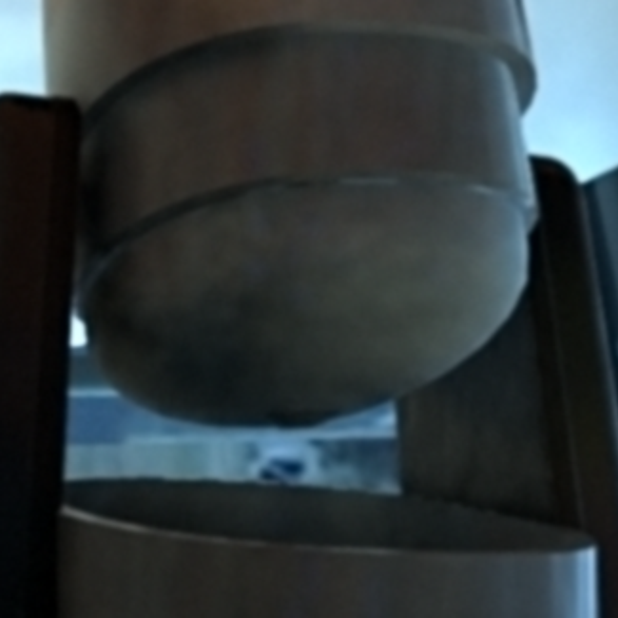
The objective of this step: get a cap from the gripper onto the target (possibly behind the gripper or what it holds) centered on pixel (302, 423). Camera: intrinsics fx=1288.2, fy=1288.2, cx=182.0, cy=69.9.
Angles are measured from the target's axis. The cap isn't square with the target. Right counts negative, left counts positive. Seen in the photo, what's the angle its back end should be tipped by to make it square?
-8°
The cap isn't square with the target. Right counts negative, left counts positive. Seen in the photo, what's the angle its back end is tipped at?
8°
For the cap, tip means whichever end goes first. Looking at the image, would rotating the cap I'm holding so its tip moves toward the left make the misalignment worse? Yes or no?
No
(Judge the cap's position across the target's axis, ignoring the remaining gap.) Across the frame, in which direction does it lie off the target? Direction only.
left
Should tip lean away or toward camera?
away
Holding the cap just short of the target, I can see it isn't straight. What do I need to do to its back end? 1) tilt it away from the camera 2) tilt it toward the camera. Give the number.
2
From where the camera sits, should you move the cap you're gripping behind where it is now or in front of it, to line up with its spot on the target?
Behind
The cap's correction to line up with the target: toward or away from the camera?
Away
